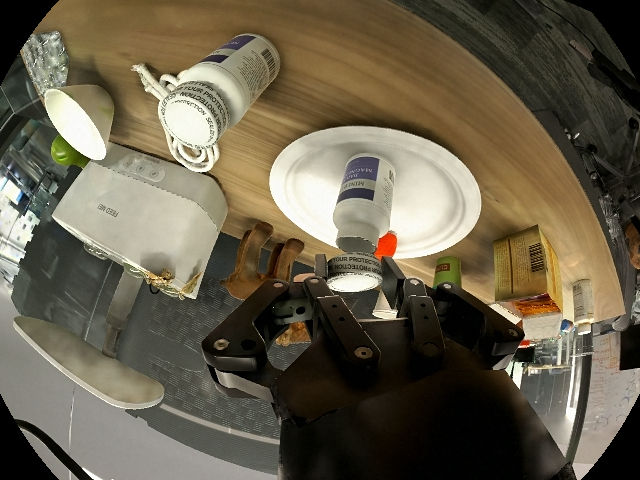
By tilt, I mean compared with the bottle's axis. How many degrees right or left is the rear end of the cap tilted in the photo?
15° right.
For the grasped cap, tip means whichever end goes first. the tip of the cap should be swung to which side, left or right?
right
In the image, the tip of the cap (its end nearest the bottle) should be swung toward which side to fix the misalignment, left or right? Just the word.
right
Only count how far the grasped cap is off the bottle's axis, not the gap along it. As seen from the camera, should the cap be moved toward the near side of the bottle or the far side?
far
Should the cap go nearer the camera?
No
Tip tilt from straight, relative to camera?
3° away from the camera.
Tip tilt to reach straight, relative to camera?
3° toward the camera.
